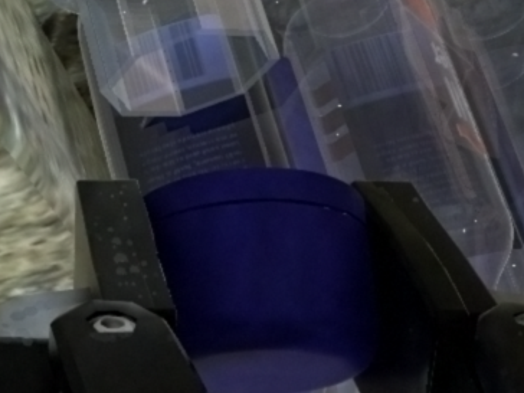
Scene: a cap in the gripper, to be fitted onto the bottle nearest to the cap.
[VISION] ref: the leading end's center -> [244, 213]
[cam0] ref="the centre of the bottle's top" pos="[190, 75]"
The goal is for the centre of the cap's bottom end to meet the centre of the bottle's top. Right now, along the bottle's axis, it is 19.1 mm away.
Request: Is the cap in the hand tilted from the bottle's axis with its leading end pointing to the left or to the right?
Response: Right

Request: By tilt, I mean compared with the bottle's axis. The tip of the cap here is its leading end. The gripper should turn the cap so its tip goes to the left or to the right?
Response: So the tip goes to the left.

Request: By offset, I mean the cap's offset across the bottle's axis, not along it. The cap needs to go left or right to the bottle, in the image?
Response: Left

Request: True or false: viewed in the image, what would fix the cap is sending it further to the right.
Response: False
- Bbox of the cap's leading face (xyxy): [127, 166, 364, 253]
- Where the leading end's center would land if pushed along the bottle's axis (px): [205, 80]
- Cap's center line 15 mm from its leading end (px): [253, 329]

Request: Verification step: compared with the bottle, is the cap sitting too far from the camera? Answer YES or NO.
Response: YES

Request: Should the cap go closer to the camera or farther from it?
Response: Closer
